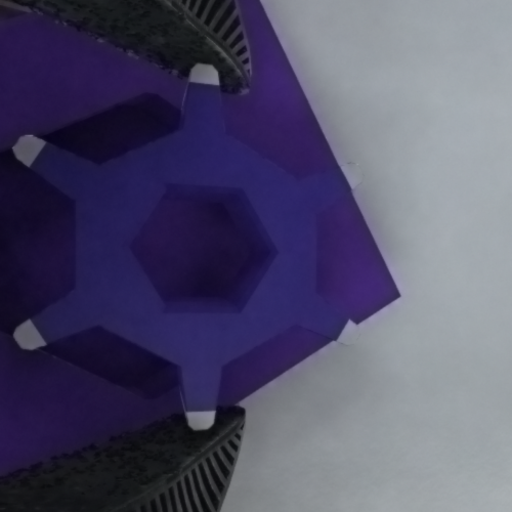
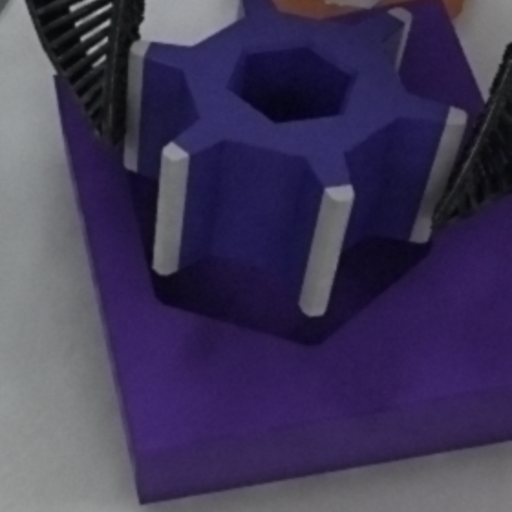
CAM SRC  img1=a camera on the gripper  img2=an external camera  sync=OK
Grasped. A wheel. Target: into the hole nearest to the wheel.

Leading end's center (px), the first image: (192, 249)
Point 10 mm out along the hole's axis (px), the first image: (162, 248)
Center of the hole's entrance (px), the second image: (273, 208)
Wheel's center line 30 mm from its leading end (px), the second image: (287, 103)
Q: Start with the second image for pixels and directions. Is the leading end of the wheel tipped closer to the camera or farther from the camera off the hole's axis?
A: Closer
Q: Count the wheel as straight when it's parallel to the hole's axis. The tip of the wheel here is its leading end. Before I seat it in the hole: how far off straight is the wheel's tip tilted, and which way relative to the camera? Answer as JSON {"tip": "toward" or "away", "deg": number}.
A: {"tip": "toward", "deg": 14.1}
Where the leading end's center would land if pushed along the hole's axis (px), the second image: (267, 227)
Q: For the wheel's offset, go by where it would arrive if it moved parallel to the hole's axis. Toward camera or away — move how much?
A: 5.5 mm away from the camera.
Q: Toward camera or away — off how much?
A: 5.5 mm toward the camera.
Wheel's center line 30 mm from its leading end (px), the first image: (200, 249)
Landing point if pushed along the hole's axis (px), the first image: (174, 248)
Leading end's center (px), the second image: (270, 198)
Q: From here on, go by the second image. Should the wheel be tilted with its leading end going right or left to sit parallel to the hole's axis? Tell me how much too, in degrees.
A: Right, 2.2 degrees
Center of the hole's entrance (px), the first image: (150, 247)
